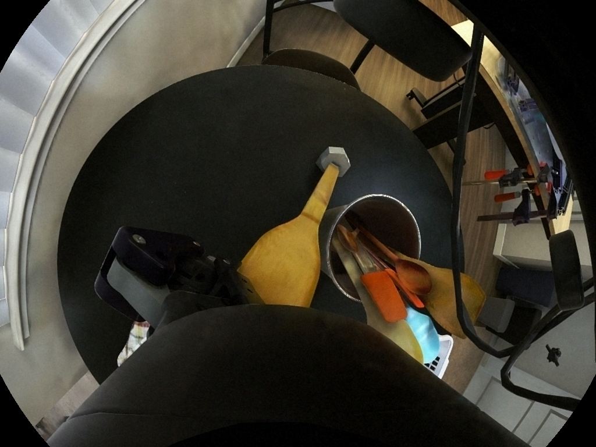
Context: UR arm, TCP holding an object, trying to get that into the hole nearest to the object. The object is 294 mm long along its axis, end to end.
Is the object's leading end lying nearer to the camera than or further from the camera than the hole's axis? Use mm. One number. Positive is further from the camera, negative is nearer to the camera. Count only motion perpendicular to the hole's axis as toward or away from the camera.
2.4

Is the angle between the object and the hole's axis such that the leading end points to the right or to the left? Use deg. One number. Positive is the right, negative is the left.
11

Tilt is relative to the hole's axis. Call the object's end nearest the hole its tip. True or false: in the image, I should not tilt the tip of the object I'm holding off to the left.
False

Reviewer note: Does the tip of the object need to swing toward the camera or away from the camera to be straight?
The tip needs to swing 7° toward the camera.

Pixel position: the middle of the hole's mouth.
(335, 165)

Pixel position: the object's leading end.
(334, 167)

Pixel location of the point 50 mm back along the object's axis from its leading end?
(328, 178)

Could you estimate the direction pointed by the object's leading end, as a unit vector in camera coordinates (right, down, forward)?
[0.30, -0.53, 0.79]

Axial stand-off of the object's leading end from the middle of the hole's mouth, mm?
Unclear at this size: probably 0 to 11 mm. A closer look would help.

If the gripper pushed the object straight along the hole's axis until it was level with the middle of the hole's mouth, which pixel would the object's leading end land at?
(334, 166)

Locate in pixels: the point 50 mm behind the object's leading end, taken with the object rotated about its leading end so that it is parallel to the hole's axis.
(336, 181)

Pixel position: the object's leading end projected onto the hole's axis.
(336, 165)
